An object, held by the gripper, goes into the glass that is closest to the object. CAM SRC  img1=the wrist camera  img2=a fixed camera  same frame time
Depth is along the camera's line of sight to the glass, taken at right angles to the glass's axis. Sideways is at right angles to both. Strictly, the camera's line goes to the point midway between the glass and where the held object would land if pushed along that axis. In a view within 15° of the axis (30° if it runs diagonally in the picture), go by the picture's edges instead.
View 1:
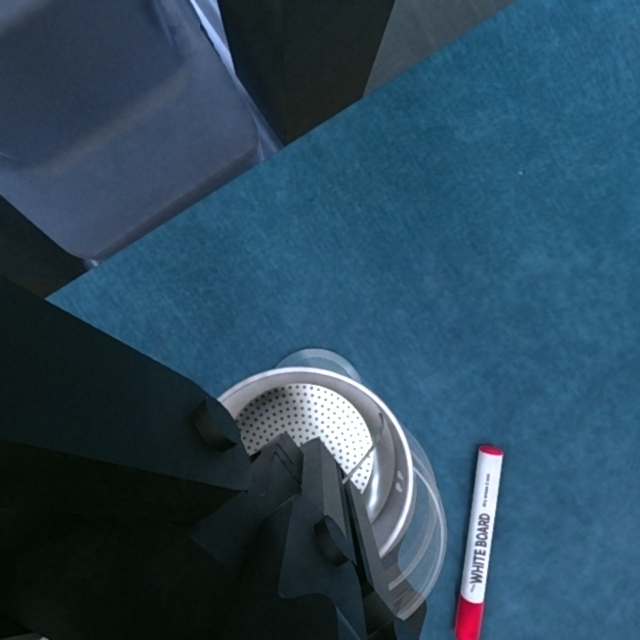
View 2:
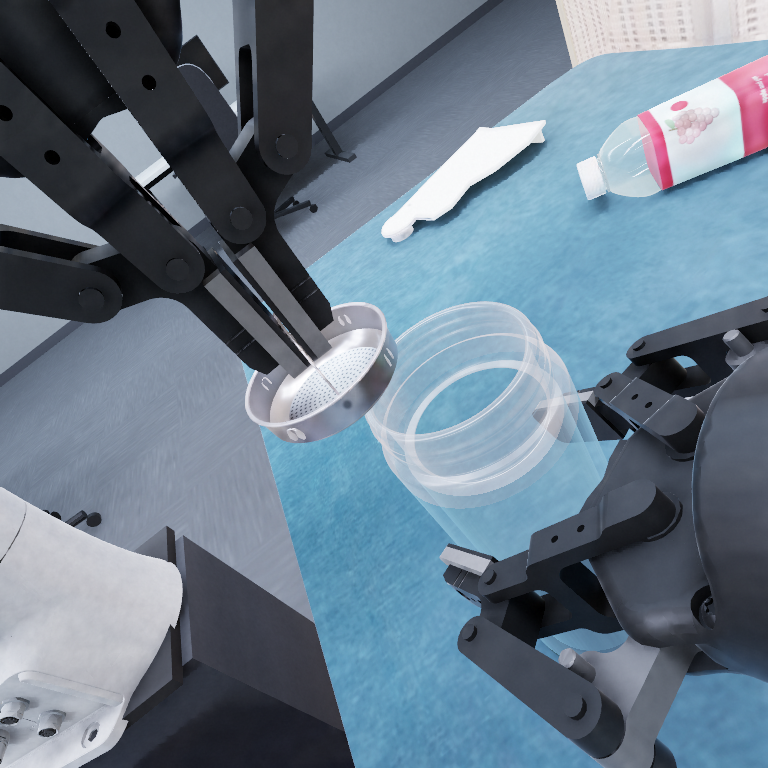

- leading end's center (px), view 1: [298, 457]
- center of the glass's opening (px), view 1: [342, 541]
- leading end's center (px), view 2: [338, 390]
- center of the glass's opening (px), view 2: [441, 364]
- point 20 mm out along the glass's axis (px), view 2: [413, 320]
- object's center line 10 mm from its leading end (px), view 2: [321, 369]
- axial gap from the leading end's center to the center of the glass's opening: 13 mm
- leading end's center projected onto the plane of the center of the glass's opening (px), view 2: [359, 415]
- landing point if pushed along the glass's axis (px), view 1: [297, 440]
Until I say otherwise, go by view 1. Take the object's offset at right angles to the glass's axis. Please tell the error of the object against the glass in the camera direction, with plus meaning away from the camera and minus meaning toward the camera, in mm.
-31 mm
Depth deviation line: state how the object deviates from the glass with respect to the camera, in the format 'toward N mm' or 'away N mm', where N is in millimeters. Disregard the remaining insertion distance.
toward 31 mm
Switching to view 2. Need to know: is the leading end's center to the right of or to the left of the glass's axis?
left
